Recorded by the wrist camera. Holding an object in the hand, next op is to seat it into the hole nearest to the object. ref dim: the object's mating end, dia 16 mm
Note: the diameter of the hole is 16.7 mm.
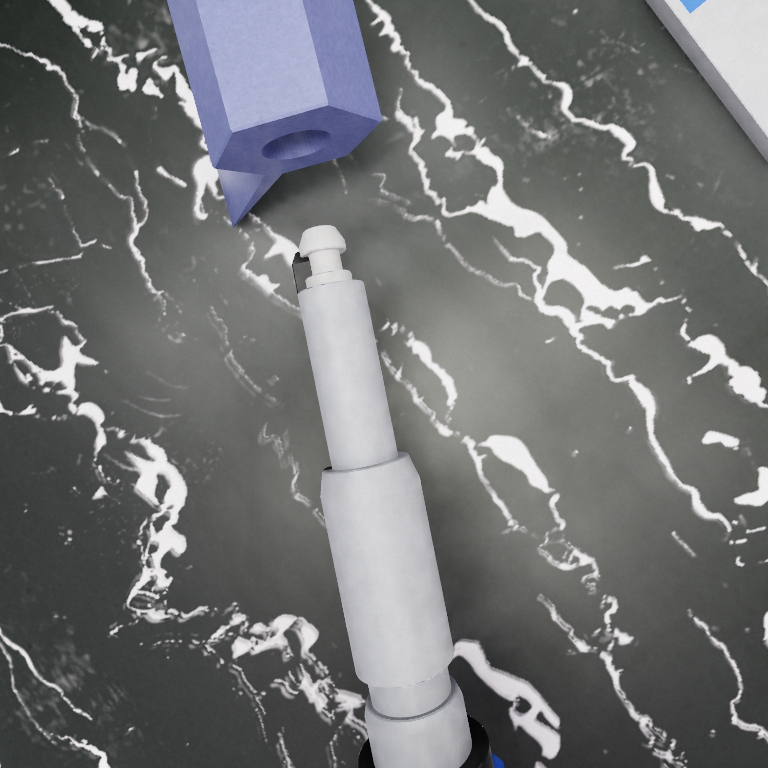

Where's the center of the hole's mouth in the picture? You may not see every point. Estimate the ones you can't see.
(297, 145)

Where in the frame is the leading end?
(318, 229)

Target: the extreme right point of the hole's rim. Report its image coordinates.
(332, 137)

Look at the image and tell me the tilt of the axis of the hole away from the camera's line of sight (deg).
71

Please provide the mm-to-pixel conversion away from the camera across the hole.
1.5

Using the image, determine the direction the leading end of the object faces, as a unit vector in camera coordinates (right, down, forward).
[-0.19, -0.98, -0.02]

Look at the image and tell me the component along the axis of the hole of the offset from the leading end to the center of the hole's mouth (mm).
19

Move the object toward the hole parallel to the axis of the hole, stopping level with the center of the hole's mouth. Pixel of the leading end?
(297, 148)

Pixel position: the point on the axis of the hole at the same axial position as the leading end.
(318, 228)

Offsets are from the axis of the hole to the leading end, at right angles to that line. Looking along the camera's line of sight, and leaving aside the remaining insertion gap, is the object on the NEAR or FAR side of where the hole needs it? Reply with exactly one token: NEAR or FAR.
FAR

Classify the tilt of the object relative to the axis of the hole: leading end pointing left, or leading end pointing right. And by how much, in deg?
3° right

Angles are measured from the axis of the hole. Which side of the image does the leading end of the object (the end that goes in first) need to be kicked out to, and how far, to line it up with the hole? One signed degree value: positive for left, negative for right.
3°

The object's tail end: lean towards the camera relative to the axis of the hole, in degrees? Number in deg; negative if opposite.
4

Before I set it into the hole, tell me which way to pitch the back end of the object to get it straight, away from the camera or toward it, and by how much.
Away from the camera by 4°
